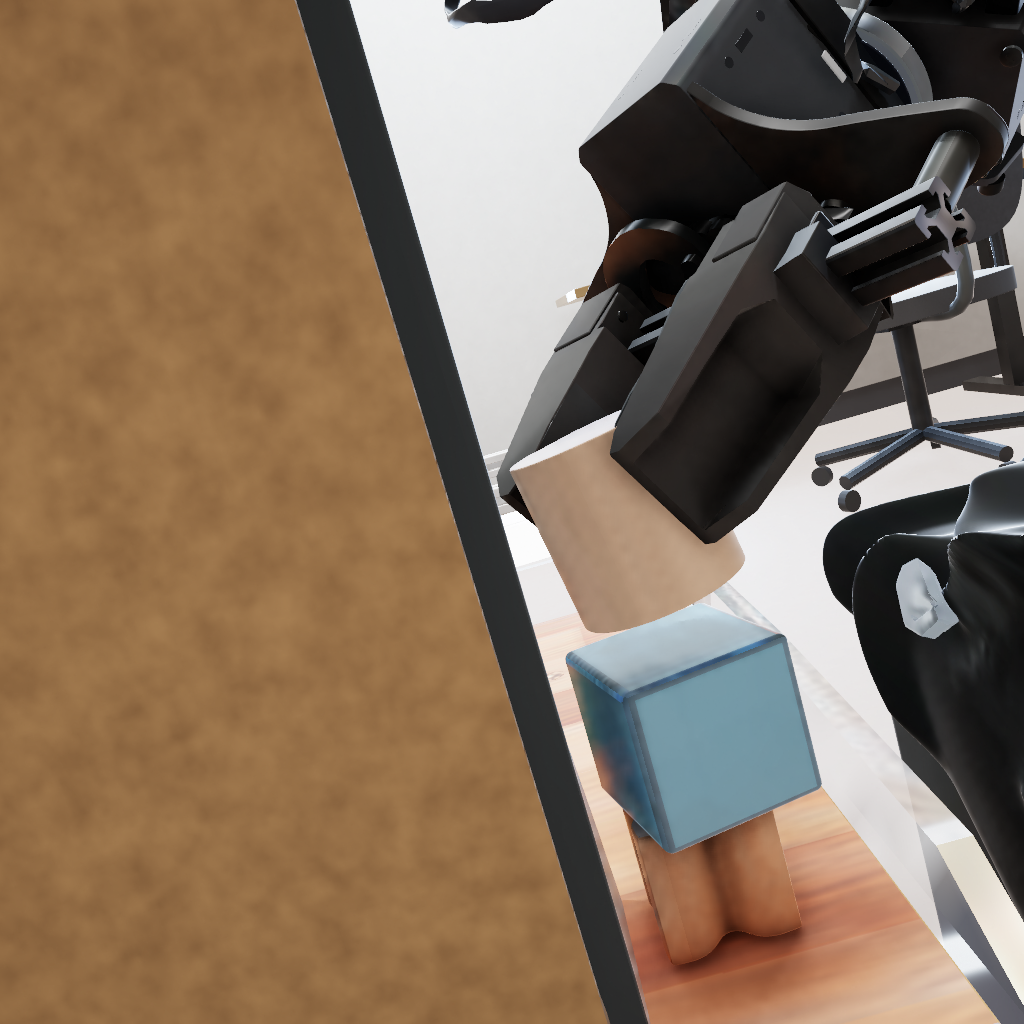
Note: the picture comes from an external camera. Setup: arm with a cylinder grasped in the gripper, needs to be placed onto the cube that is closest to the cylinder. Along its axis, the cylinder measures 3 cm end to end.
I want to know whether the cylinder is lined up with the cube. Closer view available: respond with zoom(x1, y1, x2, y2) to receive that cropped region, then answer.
zoom(510, 330, 930, 750)
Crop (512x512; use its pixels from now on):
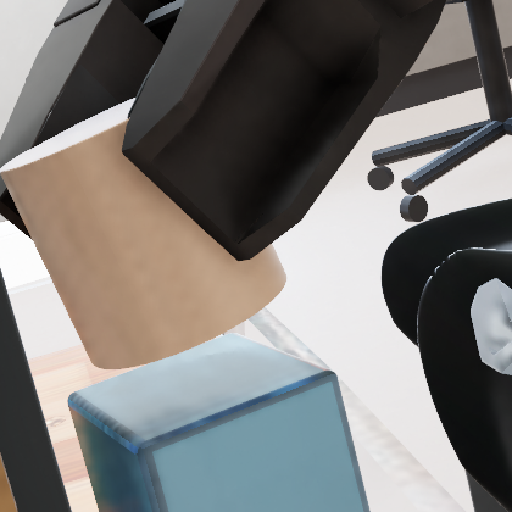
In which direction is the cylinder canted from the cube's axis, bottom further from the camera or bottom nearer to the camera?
nearer
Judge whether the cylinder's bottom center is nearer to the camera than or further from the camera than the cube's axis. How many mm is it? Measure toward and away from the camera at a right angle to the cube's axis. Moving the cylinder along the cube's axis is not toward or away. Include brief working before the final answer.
Bottom at [187, 318], cube at [192, 381]
Gap along the axis ≈ 10.3 mm
Pushed straight on, it lands at [206, 387]
Its miss has a component of 9.1 px nearer to the camera
Scale that way ≈ 2.4 px/mm
Offset = 9.1 / 2.4 = 3.8 mm
=> 3.8 mm nearer
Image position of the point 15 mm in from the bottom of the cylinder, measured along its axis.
[142, 221]
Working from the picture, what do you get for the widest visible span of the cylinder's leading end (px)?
213
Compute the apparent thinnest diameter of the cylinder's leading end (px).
55
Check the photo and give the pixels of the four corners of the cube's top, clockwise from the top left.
[61, 393], [235, 328], [340, 368], [138, 447]
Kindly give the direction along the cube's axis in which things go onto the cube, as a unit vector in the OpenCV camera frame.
[0.27, 0.95, 0.17]
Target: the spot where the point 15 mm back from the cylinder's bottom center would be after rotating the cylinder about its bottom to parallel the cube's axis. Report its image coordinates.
[160, 215]
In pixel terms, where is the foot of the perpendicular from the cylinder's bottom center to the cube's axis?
[174, 314]
